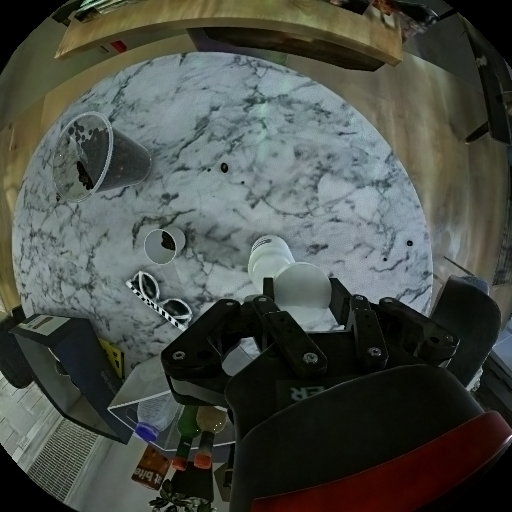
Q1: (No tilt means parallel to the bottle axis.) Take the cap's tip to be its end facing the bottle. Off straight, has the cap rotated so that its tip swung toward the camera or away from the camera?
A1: Away from the camera

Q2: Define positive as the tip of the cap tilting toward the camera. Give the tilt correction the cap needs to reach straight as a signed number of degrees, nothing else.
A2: 9.8

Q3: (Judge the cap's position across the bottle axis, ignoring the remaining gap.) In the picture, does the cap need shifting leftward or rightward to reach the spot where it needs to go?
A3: It needs shifting leftward.

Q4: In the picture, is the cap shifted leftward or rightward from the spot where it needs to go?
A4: It's shifted rightward.
